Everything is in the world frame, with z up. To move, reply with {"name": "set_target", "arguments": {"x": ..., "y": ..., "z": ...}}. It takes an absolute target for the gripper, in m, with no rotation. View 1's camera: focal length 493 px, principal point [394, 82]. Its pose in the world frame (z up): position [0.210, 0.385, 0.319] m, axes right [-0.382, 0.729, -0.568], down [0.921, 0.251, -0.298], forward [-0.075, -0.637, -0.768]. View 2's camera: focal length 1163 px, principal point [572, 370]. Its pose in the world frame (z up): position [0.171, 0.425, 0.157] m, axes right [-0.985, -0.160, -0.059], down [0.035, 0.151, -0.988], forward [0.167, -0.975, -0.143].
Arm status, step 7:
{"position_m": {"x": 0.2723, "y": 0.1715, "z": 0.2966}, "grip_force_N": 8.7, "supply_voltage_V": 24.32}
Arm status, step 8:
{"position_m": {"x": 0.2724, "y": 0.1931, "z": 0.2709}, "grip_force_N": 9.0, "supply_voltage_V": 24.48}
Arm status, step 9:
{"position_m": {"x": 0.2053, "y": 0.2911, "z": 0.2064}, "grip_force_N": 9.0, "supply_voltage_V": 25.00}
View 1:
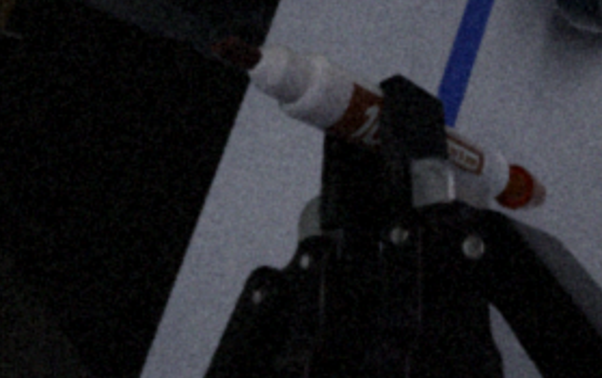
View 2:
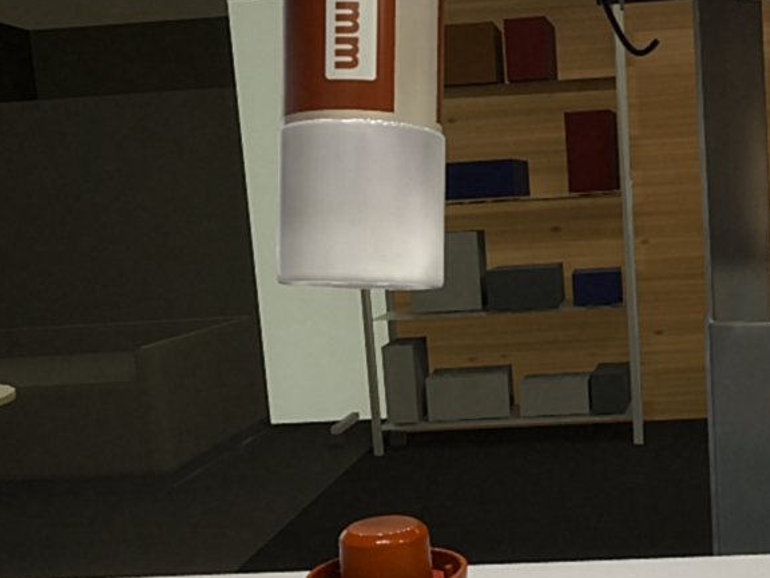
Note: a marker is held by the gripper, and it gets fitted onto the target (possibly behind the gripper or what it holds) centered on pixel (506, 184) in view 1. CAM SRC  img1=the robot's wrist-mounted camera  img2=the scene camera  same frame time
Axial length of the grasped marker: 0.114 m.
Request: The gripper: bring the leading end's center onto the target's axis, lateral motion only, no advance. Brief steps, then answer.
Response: Now at {"x": 0.2053, "y": 0.2911, "z": 0.2064}
Move by {"x": 0.0012, "y": -0.0040, "z": 0.0000}
x: 0.2053 + 0.0012 = 0.2065
y: 0.2911 - 0.0040 = 0.2871
z: 0.2064 + 0.0000 = 0.2064
Answer: {"name": "set_target", "arguments": {"x": 0.2065, "y": 0.2871, "z": 0.2064}}

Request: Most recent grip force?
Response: 9.0 N

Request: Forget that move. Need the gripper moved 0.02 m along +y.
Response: {"name": "set_target", "arguments": {"x": 0.2053, "y": 0.3111, "z": 0.2064}}
